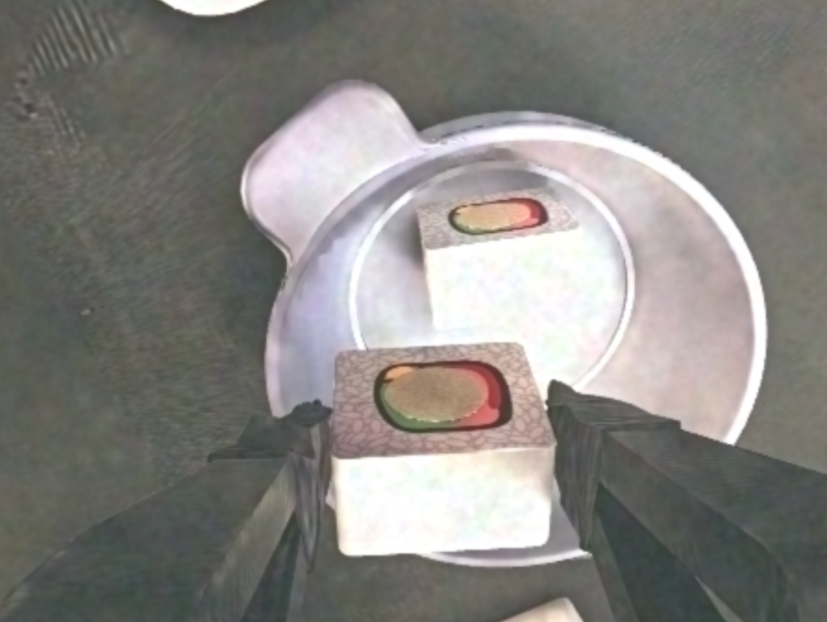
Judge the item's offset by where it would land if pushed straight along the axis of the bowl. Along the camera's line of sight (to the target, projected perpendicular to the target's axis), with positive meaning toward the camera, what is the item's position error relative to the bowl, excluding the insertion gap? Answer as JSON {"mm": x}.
{"mm": 7.5}
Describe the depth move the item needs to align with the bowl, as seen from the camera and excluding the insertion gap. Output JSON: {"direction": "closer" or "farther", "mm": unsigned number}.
{"direction": "farther", "mm": 7.5}
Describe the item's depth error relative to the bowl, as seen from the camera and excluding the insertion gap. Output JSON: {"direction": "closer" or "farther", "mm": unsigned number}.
{"direction": "closer", "mm": 7.5}
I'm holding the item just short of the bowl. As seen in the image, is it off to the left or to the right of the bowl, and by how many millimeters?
To the left, 22.6 mm
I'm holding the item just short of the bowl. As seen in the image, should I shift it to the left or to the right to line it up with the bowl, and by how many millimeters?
To the right, 22.6 mm
